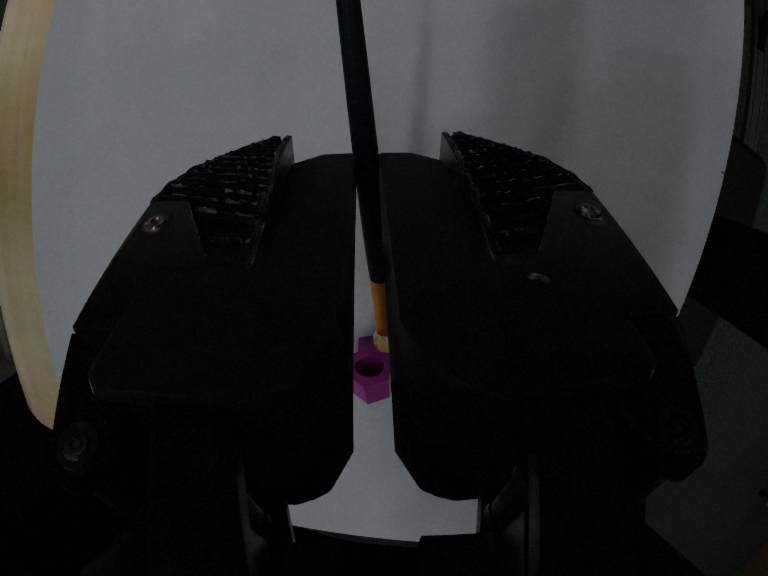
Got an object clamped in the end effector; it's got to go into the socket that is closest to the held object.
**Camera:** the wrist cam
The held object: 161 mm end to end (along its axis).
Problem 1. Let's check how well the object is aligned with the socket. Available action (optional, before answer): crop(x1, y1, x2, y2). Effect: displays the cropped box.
crop(310, 270, 460, 420)
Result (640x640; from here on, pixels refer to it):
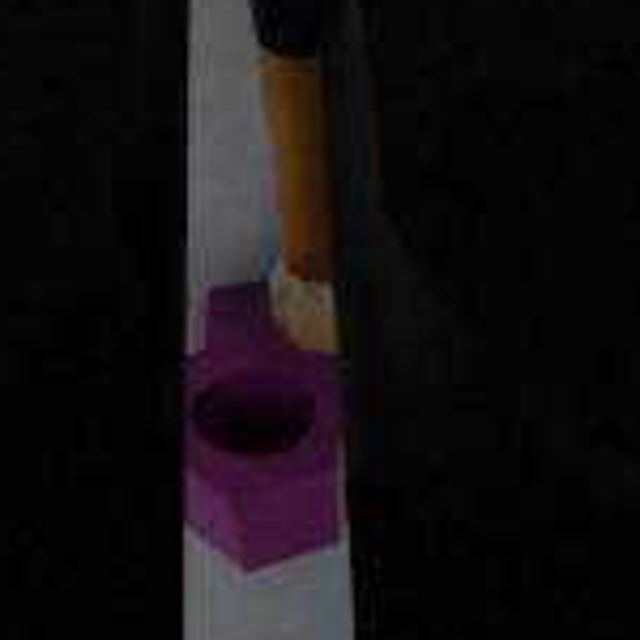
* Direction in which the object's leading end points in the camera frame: [0.07, 0.62, 0.78]
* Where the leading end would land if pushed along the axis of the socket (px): (336, 388)
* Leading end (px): (331, 334)

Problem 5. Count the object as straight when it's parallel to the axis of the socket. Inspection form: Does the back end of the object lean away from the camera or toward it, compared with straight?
The back end leans 4° toward the camera.

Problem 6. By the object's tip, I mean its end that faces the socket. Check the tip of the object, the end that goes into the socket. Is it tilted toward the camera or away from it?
Away from it

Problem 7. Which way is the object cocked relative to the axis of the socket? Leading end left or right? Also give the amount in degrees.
Right, 1°
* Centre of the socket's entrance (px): (253, 412)
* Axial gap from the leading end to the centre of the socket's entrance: 11 mm

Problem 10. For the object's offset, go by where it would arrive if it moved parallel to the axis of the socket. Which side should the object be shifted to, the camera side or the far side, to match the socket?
The camera side, 2 mm.
